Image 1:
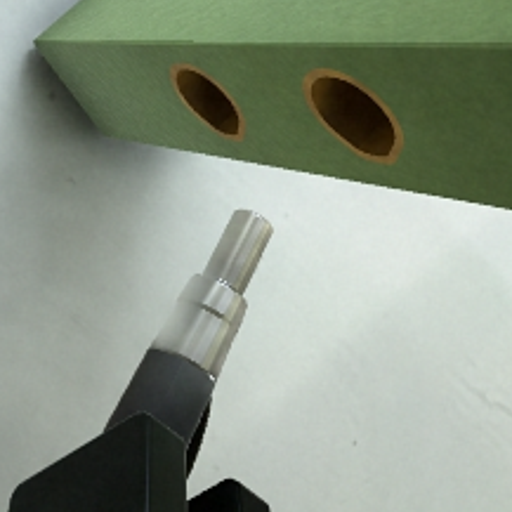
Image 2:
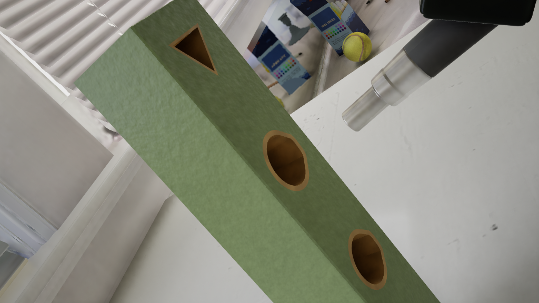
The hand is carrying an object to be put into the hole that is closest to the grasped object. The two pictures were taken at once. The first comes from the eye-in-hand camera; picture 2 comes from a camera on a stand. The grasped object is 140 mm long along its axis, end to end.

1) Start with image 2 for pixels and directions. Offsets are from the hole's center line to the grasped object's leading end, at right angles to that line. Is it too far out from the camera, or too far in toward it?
Too far in toward the camera, 2.1 mm.

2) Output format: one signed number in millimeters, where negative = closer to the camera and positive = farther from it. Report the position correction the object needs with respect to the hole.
2.1

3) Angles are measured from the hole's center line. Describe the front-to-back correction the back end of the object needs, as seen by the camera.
Leaning toward the camera

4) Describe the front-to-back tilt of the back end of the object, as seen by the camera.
Leaning away from the camera

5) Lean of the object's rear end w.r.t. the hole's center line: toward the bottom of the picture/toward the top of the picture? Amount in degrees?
12° up

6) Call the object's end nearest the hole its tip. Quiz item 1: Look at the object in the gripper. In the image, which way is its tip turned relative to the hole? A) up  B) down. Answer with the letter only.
B
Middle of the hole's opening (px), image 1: [353, 117]
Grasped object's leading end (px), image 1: [254, 220]
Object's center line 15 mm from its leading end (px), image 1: [206, 316]
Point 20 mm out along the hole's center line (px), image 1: [271, 210]
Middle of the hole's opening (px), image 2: [287, 159]
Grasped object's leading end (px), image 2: [349, 122]
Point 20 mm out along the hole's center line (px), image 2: [343, 128]
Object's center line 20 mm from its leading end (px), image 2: [411, 68]
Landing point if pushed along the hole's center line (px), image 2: [282, 159]
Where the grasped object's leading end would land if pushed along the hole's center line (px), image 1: [352, 108]
